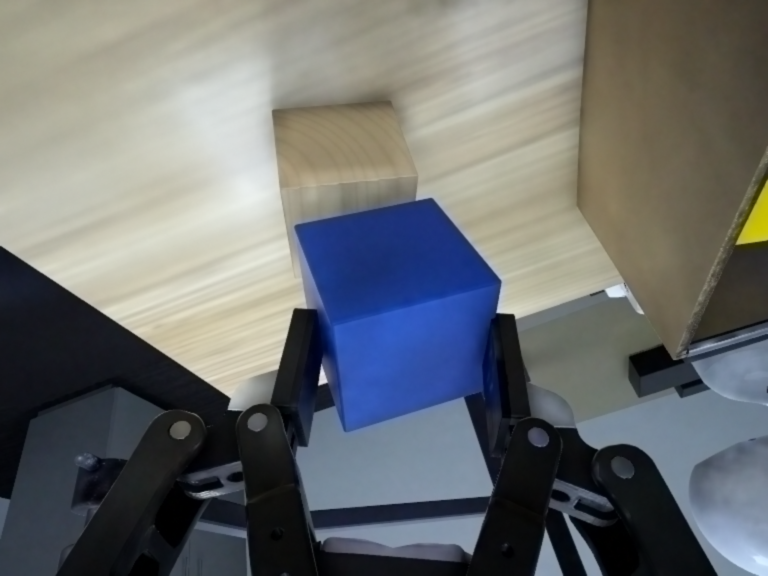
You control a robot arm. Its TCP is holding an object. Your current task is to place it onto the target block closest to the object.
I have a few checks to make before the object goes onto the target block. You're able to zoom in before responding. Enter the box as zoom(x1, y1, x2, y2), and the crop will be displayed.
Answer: zoom(200, 60, 560, 420)
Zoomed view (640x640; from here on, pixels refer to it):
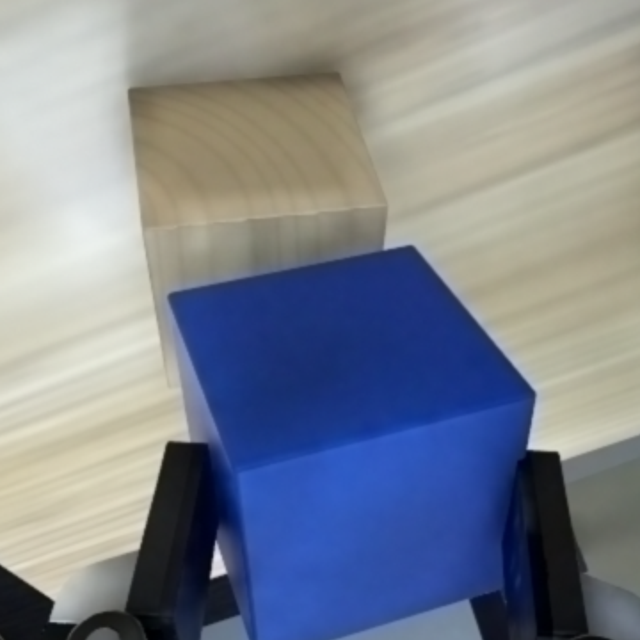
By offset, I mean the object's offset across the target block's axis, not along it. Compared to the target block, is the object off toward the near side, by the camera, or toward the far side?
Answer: Toward the far side, 0.9 mm.
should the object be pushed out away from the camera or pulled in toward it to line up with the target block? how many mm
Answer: pulled in toward the camera, 0.9 mm
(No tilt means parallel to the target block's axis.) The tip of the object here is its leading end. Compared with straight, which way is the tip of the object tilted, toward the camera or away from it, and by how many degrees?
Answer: Away from the camera, 11°
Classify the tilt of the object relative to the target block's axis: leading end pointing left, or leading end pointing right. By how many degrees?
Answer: left, 9°
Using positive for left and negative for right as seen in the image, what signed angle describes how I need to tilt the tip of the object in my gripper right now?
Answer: -9°
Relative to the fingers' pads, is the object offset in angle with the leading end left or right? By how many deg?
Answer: left, 23°
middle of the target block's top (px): [270, 305]
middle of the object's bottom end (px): [299, 368]
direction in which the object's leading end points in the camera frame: [-0.33, -0.61, 0.72]
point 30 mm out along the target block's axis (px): [292, 408]
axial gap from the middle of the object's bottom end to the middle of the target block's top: 19.1 mm
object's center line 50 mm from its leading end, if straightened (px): [347, 575]
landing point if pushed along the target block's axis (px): [284, 305]
